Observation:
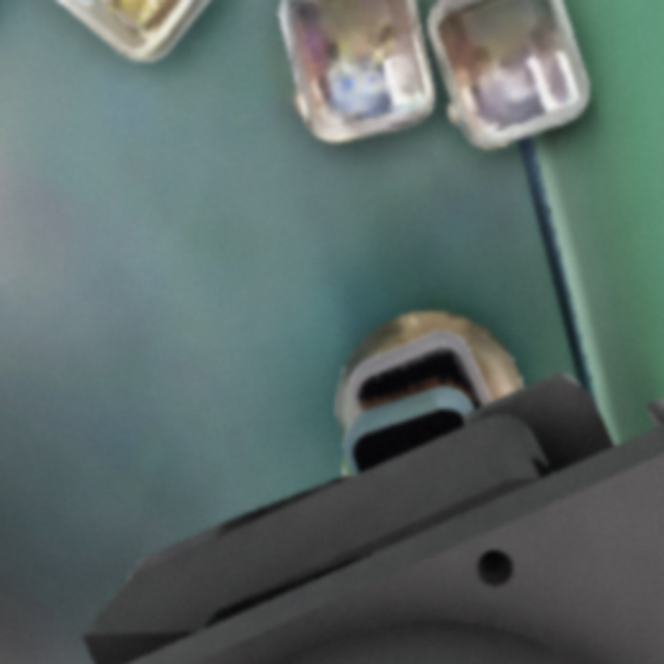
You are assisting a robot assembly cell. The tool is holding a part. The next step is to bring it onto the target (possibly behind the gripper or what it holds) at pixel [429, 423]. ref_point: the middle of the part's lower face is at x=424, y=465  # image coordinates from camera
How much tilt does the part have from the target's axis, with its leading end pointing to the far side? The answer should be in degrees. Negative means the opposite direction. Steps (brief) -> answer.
If it were straight, the part would be seen about 30° from end-on
It's seen about 31° from end-on
Its rear end leans 31 - 30 = 1° to the far side, so its leading end points to the near side
=> -1
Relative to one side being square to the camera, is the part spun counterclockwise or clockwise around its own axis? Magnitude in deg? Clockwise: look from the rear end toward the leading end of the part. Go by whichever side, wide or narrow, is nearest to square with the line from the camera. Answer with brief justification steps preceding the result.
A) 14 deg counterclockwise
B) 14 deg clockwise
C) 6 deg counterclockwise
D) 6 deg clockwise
Across its leading end, its midline runs from x=363, y=485 to x=486, y=446
Square to the camera, that would run from x=359, y=470 to x=488, y=460
So it's rolled about 14° counterclockwise
=> A
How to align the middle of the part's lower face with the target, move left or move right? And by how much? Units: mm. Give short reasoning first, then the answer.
Leading end at x=424, y=465, target at x=429, y=423
Gap along the axis ≈ 1.7 mm
Pushed straight on, it lands at x=424, y=462
Its miss has a component of 6.8 px left
Scale that way ≈ 3.51 px/mm
Offset = 6.8 / 3.51 = 1.9 mm
=> right, 1.9 mm
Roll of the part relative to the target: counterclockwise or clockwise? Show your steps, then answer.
Across its leading end, its midline runs from x=363, y=485 to x=486, y=446
Matched to the target, that would run from x=365, y=491 to x=483, y=440
So it's rolled about 6° clockwise
=> clockwise
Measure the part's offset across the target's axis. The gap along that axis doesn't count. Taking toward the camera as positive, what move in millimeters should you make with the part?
11.8 mm
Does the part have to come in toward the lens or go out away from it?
in
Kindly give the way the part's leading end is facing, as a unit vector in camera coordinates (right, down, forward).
[-0.03, -0.15, 0.99]
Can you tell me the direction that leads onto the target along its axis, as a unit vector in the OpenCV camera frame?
[-0.01, -0.13, 0.99]
